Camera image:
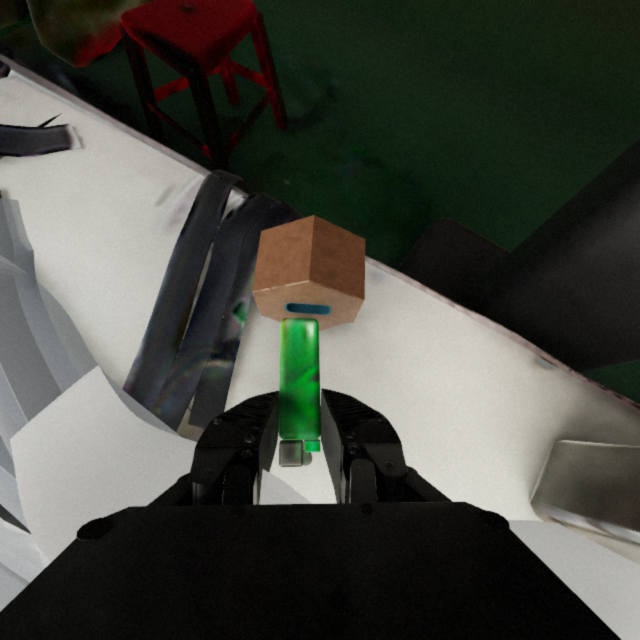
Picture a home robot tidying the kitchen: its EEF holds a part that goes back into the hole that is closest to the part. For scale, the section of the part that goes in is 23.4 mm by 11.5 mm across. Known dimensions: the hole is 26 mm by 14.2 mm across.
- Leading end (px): (299, 319)
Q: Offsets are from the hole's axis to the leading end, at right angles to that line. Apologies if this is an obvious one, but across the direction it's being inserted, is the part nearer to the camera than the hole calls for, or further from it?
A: further
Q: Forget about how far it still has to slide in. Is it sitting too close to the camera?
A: No
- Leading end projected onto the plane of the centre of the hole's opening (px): (300, 310)
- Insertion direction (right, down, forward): [0.06, -0.93, 0.35]
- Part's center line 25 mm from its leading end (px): (299, 360)
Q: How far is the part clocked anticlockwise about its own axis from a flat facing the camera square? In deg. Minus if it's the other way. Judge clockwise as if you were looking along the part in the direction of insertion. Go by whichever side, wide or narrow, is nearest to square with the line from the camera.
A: -1
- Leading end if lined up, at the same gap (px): (307, 318)
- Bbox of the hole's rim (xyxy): [285, 302, 330, 314]
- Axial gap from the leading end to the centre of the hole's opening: 6.0 mm
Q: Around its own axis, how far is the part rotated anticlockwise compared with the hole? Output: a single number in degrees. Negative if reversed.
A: -3
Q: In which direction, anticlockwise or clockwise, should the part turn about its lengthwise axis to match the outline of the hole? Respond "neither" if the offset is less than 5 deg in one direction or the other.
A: neither
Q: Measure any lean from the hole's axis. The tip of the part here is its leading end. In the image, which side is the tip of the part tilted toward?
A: Left
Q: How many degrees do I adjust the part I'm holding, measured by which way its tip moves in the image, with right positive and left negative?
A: 4°
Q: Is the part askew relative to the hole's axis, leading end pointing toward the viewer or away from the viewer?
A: Toward
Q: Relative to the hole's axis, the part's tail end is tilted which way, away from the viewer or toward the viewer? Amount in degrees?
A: 4 deg away
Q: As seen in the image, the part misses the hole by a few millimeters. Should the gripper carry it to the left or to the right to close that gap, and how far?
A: To the right, 4.6 mm
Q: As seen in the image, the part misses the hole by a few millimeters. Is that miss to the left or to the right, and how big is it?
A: To the left, 4.6 mm
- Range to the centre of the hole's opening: 18.5 cm
